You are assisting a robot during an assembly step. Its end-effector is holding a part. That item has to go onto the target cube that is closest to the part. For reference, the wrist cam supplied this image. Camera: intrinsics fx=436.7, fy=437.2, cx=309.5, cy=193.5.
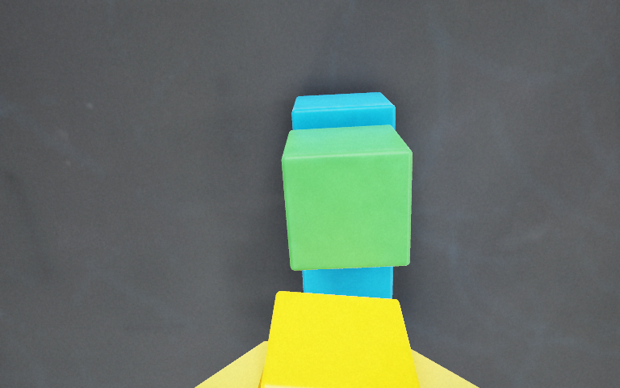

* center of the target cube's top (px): (347,274)
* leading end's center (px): (332,341)
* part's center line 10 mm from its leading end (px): (333,371)
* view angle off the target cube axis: 31.0 degrees
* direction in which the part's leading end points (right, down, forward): [0.03, -0.40, 0.92]
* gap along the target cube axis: 33.6 mm
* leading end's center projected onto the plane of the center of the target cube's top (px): (329,273)

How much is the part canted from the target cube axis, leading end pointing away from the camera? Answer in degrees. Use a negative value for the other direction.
-3.2

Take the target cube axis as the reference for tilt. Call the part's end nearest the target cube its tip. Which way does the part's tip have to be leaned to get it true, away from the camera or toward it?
Away

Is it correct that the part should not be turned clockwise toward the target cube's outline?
Yes

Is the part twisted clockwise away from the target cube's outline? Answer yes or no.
Yes

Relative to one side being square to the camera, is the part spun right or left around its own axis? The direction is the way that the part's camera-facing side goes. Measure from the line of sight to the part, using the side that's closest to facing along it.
right
